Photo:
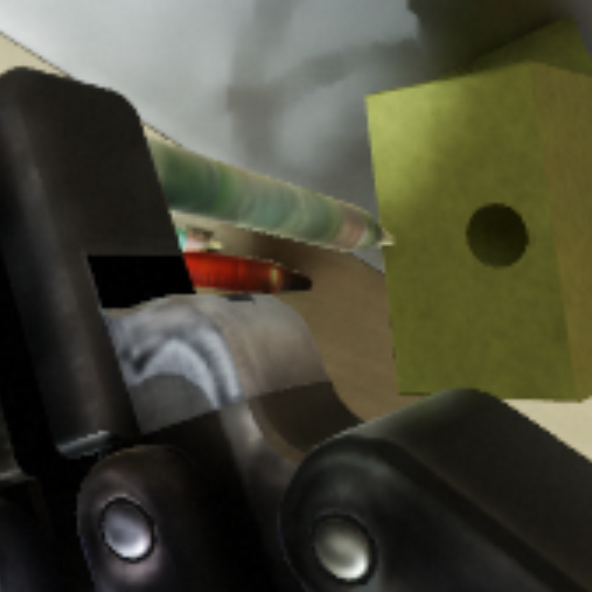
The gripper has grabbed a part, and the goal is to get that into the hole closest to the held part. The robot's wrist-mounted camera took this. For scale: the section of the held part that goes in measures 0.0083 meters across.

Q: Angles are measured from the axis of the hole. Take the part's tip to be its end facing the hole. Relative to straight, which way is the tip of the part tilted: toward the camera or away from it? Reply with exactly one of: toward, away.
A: away
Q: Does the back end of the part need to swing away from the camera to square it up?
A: Yes
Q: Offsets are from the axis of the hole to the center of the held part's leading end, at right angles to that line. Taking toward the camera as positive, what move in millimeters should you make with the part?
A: 5.2 mm
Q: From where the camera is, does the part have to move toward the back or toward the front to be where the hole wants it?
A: front
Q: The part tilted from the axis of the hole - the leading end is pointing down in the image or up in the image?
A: down
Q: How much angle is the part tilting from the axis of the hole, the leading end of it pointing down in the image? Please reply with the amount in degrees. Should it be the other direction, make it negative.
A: +8
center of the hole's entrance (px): (496, 235)
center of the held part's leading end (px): (391, 240)
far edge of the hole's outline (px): (466, 237)
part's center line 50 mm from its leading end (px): (254, 200)
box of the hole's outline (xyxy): [466, 203, 527, 267]
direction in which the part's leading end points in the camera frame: [0.60, 0.23, 0.77]
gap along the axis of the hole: 34.2 mm
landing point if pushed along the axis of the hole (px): (473, 236)
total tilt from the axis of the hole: 10°
